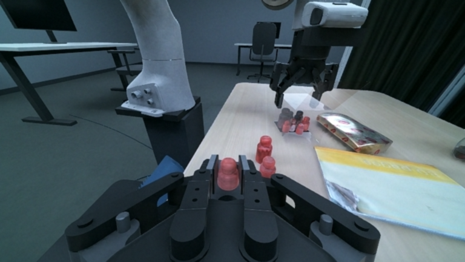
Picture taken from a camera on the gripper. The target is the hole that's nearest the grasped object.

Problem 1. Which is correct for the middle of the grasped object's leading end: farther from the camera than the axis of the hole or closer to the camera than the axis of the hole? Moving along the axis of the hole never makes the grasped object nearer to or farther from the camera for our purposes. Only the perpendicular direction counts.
Farther
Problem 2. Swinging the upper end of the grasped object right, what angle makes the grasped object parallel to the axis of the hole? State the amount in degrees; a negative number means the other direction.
0
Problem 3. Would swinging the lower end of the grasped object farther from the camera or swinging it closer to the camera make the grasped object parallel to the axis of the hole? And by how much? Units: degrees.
5° farther
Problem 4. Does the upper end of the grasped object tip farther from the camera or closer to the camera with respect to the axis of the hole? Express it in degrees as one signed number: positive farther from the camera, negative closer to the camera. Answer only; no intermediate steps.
+5
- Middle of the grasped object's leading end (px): [228, 182]
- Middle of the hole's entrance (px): [227, 206]
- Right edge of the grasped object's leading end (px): [238, 182]
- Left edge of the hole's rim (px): [214, 206]
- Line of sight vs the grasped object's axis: 44°
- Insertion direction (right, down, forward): [-0.02, 0.85, 0.52]
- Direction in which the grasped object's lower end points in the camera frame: [-0.02, 0.89, 0.45]
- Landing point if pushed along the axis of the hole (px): [227, 197]
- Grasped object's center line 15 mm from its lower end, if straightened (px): [228, 172]
